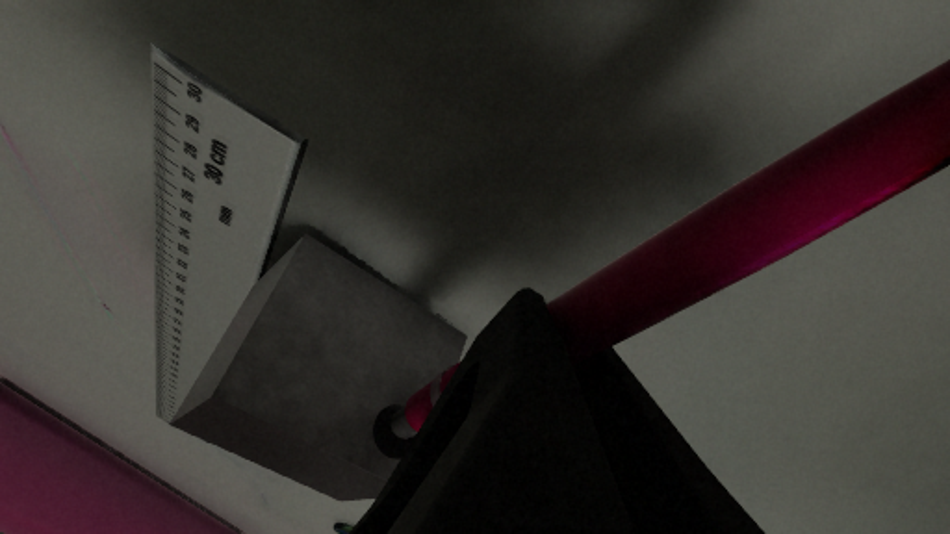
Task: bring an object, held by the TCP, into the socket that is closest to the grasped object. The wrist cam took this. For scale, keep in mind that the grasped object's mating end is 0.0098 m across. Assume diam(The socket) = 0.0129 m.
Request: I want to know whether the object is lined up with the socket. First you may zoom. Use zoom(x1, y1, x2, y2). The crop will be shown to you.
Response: zoom(290, 344, 480, 534)
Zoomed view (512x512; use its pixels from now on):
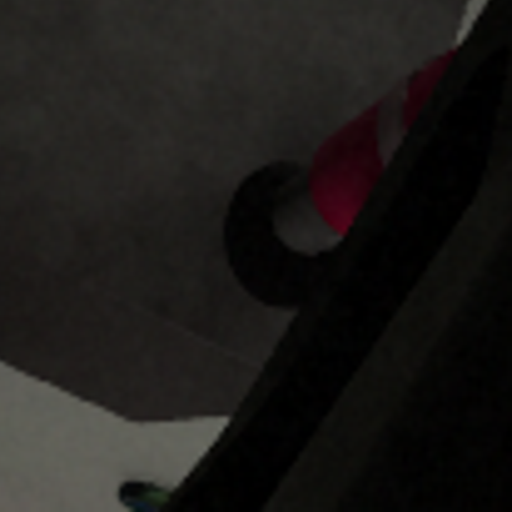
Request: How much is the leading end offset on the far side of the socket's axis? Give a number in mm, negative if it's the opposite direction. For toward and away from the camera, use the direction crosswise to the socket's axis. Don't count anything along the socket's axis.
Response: 0.9
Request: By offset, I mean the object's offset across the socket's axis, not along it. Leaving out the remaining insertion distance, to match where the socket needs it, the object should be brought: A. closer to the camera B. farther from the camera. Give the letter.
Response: A
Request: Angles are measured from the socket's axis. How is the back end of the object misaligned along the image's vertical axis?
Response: Tilted up
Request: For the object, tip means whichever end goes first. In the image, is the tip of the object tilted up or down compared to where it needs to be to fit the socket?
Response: down
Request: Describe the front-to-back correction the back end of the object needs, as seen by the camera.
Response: Leaning away from the camera
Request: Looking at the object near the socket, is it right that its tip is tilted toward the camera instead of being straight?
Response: No
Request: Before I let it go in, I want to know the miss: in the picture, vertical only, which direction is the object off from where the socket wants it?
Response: Up
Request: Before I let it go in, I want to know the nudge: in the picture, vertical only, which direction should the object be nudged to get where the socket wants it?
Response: Down
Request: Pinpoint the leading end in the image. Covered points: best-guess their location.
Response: (306, 214)
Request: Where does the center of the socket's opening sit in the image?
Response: (288, 233)
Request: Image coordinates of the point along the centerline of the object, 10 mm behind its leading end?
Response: (347, 191)
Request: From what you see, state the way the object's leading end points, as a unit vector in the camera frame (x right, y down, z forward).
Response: [-0.45, 0.42, 0.79]
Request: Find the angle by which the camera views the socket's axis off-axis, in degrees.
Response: 30°
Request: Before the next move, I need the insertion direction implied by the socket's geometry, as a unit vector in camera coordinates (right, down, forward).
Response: [-0.59, 0.33, 0.74]
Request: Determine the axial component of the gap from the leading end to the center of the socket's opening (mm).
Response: 2.2 mm
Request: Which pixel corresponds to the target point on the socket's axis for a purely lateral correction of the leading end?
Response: (300, 230)
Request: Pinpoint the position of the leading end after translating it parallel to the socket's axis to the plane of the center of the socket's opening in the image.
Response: (294, 218)
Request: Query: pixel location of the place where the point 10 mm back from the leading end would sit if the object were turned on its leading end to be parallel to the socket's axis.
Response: (364, 199)
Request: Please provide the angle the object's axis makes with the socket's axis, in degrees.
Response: 10°
